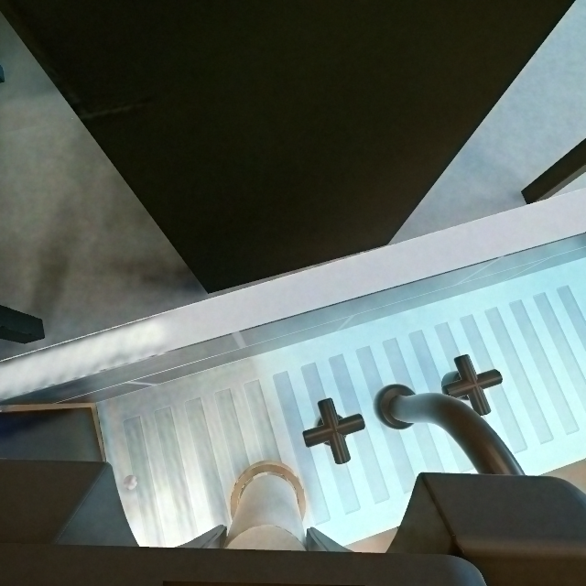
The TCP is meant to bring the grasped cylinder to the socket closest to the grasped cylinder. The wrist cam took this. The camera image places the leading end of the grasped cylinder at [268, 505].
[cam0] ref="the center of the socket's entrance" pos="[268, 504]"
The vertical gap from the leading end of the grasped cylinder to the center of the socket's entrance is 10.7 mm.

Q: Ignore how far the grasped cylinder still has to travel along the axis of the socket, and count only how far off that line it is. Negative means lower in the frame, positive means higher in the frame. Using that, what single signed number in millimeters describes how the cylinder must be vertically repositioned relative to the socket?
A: -2 mm
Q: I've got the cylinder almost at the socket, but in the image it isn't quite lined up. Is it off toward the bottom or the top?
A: top
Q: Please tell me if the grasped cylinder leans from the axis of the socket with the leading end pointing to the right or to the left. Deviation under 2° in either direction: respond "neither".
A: neither
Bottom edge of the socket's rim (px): [267, 539]
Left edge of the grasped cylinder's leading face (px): [239, 506]
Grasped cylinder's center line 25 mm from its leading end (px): [267, 519]
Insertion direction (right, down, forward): [-0.06, 0.25, 0.97]
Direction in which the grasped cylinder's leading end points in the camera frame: [-0.05, 0.27, 0.96]
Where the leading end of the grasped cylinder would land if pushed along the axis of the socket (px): [268, 500]
